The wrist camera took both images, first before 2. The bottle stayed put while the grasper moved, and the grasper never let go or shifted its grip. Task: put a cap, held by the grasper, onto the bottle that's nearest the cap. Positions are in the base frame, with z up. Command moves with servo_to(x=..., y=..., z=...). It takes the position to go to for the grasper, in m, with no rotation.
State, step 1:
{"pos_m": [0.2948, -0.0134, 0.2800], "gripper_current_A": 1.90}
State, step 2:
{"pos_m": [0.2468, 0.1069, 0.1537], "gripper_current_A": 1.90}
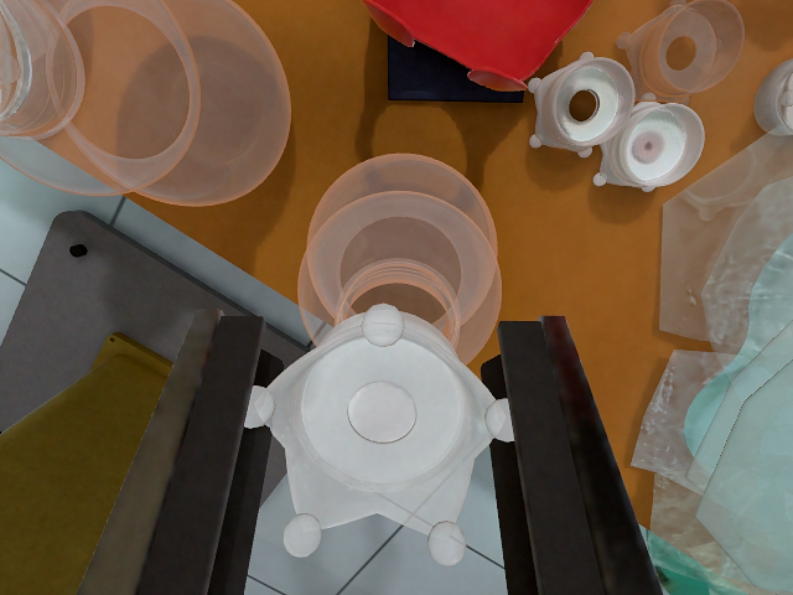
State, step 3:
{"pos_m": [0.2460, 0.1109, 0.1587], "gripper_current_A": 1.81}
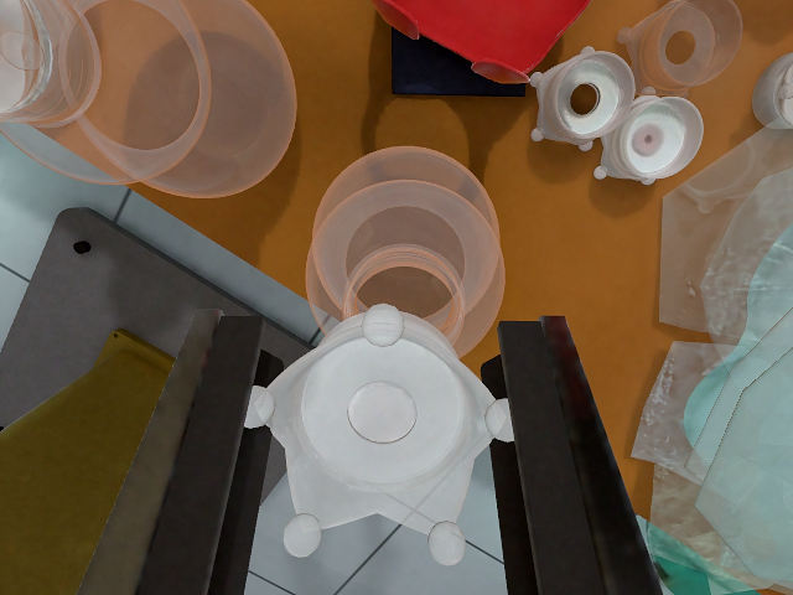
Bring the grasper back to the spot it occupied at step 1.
servo_to(x=0.2948, y=-0.0134, z=0.2800)
